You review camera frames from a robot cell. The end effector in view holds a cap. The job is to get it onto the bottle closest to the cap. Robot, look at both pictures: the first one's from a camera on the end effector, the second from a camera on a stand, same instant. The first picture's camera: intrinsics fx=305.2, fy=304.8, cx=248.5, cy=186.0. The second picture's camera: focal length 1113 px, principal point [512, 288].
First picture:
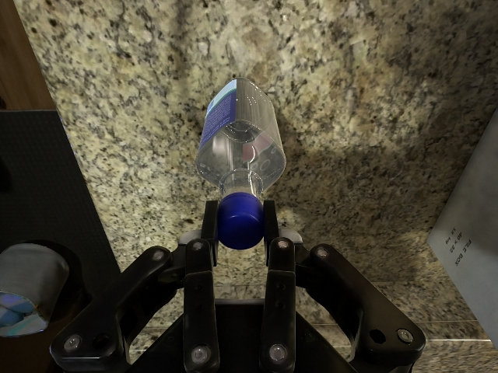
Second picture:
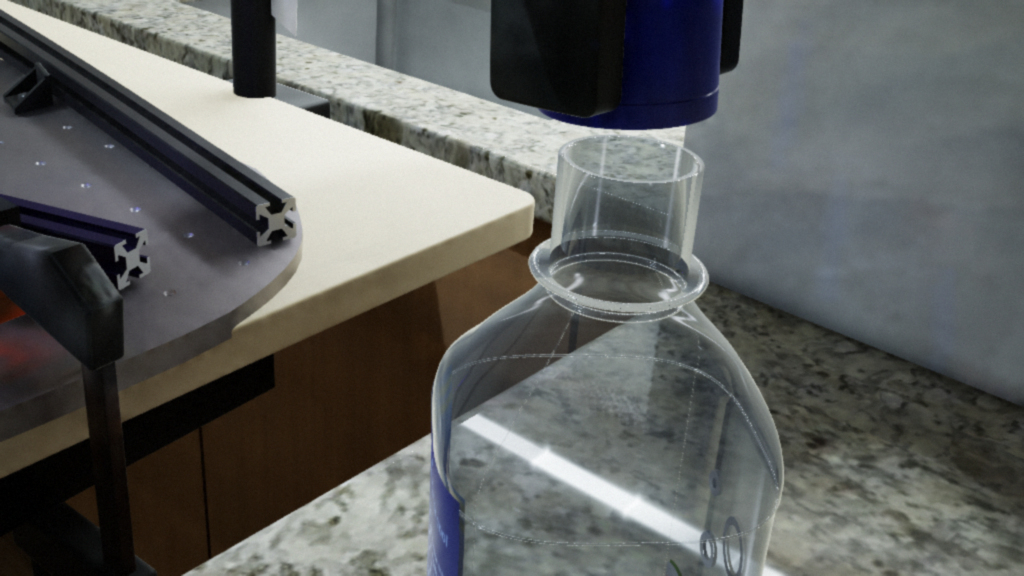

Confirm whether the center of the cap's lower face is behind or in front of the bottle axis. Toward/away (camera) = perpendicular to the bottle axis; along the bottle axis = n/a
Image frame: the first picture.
In front
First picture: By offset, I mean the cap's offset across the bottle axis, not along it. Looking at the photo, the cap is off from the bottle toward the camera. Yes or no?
Yes
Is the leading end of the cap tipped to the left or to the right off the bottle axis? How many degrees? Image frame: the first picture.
0 deg
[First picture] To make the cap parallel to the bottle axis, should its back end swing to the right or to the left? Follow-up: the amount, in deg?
0 deg
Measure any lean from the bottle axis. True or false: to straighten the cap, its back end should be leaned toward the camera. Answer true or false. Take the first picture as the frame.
false
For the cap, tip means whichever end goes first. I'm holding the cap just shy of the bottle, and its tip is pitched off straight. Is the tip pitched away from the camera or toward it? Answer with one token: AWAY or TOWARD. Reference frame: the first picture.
AWAY
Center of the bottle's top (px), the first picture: [241, 205]
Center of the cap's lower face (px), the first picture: [240, 211]
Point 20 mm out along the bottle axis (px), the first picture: [241, 225]
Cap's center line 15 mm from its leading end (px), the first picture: [240, 226]
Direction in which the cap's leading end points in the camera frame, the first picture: [-0.02, -0.52, 0.85]
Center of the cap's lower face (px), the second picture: [626, 106]
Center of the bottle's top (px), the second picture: [631, 158]
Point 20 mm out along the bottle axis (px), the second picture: [644, 43]
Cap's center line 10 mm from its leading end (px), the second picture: [628, 47]
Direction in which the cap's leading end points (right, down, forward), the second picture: [0.00, 0.92, 0.40]
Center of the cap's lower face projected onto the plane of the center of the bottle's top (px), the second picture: [620, 156]
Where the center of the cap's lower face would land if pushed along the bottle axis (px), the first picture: [240, 203]
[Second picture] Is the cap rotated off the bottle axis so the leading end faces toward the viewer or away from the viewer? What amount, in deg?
2 deg toward
